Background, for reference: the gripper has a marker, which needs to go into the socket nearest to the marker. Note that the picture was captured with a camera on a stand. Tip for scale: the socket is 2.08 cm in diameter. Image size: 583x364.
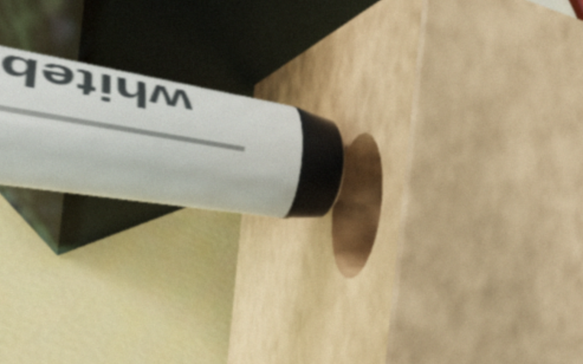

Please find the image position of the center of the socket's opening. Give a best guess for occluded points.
[355, 206]
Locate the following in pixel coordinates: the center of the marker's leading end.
[331, 170]
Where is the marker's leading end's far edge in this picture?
[316, 168]
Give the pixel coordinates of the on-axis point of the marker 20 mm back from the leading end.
[181, 145]
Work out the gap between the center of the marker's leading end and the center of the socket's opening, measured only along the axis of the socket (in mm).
1.4 mm
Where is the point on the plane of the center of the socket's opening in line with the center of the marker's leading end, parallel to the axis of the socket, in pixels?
[340, 171]
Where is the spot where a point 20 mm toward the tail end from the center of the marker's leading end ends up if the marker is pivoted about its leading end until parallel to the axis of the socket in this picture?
[181, 143]
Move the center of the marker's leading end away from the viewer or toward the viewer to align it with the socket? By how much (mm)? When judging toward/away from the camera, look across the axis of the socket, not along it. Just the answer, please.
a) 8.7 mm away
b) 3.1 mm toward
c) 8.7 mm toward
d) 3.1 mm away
c
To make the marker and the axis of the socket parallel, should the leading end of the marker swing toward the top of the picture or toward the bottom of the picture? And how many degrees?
Down, 1 degree
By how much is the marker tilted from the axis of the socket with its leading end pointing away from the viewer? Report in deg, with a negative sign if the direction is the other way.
1
